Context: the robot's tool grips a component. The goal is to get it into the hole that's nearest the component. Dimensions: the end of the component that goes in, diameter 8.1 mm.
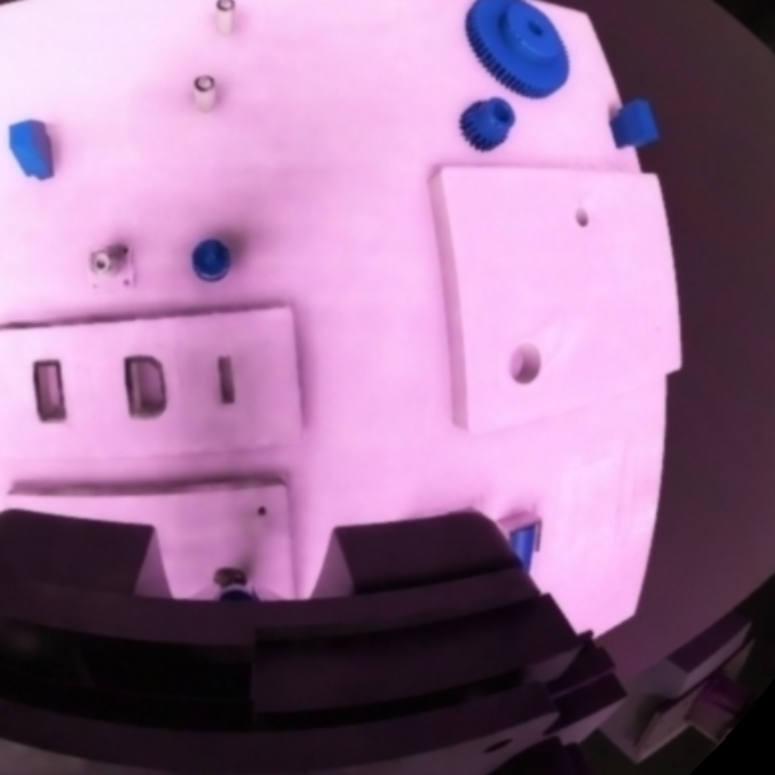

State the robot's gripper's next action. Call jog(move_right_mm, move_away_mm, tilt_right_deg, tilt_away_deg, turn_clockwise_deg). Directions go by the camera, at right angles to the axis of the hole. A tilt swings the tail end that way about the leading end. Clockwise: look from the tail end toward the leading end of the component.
jog(-1.9, -0.3, 1, 17, 0)
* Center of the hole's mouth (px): (230, 580)
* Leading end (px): (235, 586)
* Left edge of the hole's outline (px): (218, 581)
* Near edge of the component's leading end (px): (235, 576)
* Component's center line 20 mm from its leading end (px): (235, 600)
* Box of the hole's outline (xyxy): [218, 571, 241, 589]
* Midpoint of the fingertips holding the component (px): (234, 593)
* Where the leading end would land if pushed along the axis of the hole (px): (235, 581)
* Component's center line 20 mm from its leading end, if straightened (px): (237, 615)
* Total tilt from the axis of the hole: 17°
